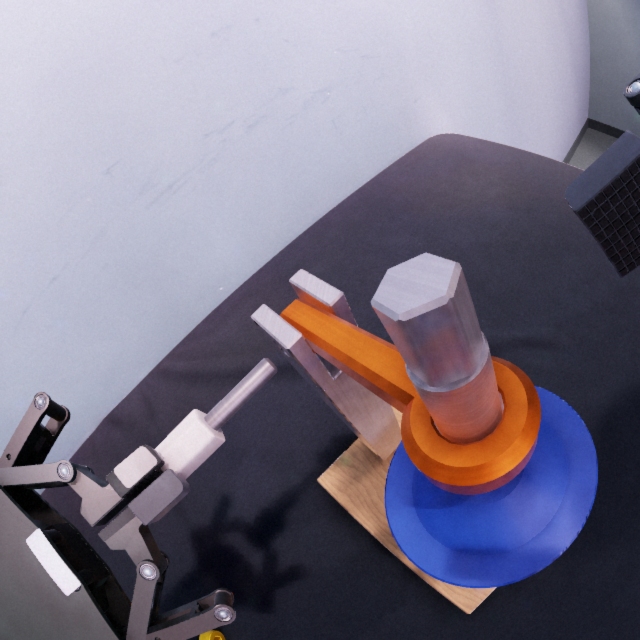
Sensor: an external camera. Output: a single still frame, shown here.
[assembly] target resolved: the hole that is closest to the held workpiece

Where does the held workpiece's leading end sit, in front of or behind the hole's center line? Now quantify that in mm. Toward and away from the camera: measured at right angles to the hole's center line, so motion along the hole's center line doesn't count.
Hard to tell from this view: probably between 4.0 mm in front and 17.0 mm behind. A closer look or another angle would help.
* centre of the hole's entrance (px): [281, 348]
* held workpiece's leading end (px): [272, 362]
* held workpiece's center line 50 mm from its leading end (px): [167, 466]
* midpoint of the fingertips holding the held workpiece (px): [175, 462]
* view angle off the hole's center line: 87°
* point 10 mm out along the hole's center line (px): [258, 371]
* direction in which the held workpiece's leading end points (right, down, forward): [0.69, -0.69, 0.21]
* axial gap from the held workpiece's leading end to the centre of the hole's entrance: 5.1 mm
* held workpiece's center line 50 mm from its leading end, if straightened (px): [168, 466]
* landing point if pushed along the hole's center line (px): [284, 351]
